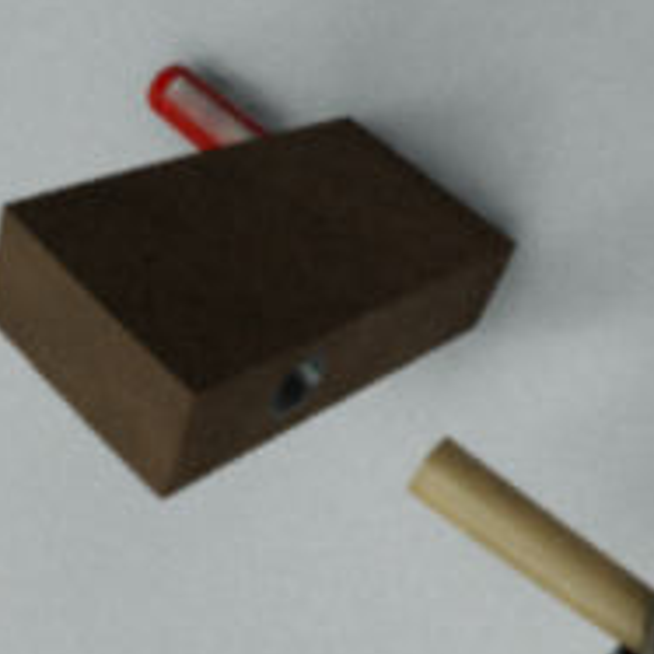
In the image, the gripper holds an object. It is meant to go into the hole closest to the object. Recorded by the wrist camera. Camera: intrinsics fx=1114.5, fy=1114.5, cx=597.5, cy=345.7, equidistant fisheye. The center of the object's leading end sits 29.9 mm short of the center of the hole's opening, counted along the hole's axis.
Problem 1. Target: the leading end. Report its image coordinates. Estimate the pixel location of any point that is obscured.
(427, 463)

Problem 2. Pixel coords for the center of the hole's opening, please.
(298, 386)

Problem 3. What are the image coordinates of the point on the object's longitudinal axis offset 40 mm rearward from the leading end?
(603, 591)

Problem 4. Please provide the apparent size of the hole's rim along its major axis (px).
70 px

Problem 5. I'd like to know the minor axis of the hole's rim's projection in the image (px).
26 px

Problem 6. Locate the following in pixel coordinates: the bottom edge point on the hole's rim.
(275, 412)

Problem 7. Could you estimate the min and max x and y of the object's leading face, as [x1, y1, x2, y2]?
[406, 435, 448, 491]

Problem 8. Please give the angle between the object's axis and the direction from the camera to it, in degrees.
82.0 degrees

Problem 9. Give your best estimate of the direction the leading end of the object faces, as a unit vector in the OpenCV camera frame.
[-0.81, -0.58, 0.08]

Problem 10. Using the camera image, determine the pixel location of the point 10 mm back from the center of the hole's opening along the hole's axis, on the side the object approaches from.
(334, 418)

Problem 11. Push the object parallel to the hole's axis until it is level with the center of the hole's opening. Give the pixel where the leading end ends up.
(313, 365)

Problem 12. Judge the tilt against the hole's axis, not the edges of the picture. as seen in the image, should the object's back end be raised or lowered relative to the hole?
it should be lowered.

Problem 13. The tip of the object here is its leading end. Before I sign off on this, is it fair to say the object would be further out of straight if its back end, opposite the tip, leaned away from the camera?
Yes

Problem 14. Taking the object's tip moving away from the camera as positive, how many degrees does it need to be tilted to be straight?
6.4°
